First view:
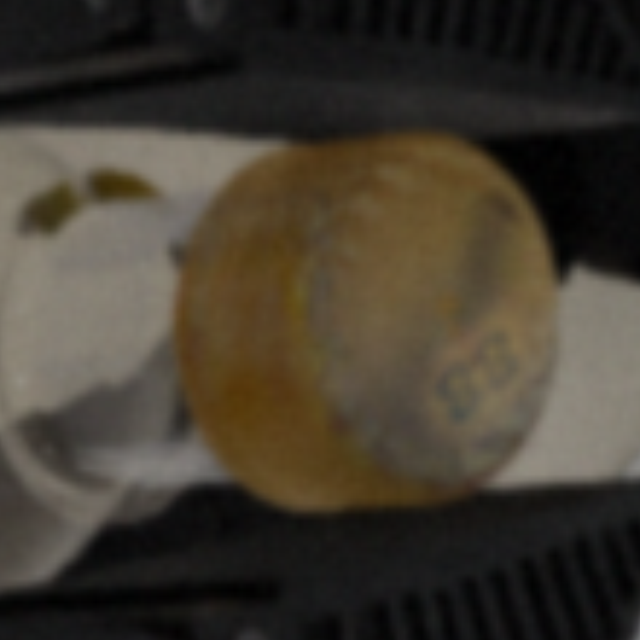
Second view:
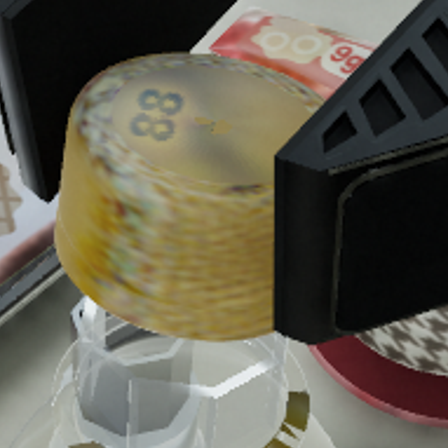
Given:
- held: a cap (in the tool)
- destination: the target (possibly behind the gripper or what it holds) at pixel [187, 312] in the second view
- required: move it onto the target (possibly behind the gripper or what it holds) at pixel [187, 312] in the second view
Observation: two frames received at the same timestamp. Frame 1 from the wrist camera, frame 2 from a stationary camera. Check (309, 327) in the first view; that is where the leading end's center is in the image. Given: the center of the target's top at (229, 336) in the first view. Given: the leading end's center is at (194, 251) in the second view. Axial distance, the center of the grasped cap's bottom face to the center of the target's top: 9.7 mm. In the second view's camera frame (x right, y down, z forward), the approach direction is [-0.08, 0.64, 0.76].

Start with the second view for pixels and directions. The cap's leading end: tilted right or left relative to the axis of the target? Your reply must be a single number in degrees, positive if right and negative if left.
-4
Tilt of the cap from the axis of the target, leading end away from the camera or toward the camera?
toward
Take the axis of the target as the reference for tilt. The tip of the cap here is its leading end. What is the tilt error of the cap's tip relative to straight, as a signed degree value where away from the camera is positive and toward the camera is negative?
-8°
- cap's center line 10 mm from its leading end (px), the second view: (207, 176)
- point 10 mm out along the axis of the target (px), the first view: (314, 327)
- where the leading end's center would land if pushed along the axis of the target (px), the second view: (189, 310)
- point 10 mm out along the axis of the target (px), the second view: (192, 251)
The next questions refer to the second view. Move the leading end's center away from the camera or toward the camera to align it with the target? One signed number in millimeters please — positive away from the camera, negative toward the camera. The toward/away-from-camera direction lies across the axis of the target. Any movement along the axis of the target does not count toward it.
-0.3
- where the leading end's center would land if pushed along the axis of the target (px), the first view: (226, 336)
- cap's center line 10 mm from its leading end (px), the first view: (387, 320)
